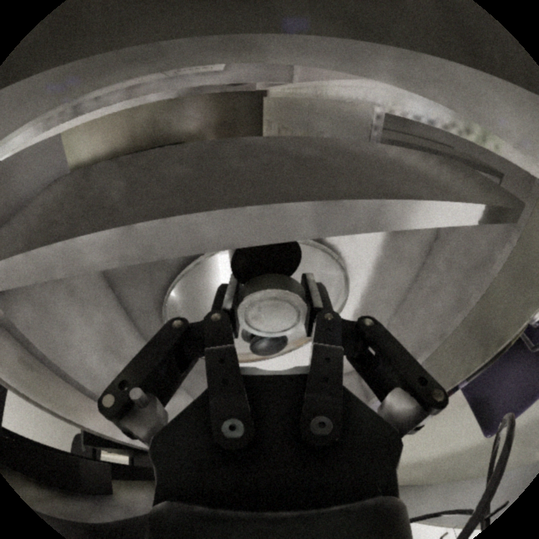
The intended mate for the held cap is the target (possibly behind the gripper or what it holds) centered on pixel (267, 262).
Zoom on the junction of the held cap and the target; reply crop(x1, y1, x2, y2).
crop(170, 210, 350, 390)
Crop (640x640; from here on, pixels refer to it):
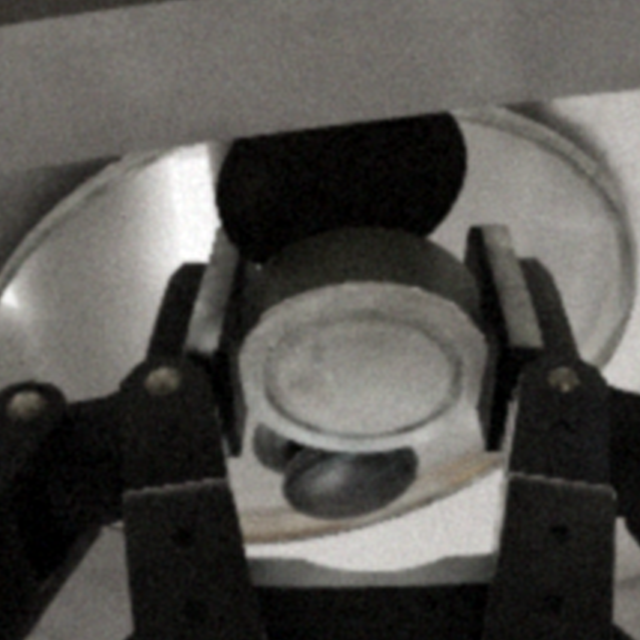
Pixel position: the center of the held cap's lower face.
(361, 320)
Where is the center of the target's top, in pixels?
(344, 187)
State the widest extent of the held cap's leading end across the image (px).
242 px
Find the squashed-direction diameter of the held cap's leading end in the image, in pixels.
167 px
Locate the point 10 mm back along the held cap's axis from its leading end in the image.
(363, 366)
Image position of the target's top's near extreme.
(311, 84)
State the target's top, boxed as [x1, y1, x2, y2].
[214, 76, 468, 279]
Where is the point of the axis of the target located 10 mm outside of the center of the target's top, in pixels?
(360, 230)
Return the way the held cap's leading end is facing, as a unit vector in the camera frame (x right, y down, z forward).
[-0.02, -0.63, 0.78]
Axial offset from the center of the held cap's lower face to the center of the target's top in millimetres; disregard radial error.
8.5 mm
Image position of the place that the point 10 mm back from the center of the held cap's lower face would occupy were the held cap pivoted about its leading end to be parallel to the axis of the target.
(377, 366)
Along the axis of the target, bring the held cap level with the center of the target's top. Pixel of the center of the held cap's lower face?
(349, 284)
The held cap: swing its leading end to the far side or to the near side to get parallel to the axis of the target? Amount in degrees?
Near side, 6 degrees
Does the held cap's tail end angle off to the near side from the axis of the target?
Yes
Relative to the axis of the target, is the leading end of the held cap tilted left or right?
Right
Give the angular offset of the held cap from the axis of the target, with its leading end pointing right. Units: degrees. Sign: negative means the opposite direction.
12
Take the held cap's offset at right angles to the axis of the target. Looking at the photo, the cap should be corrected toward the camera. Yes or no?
Yes
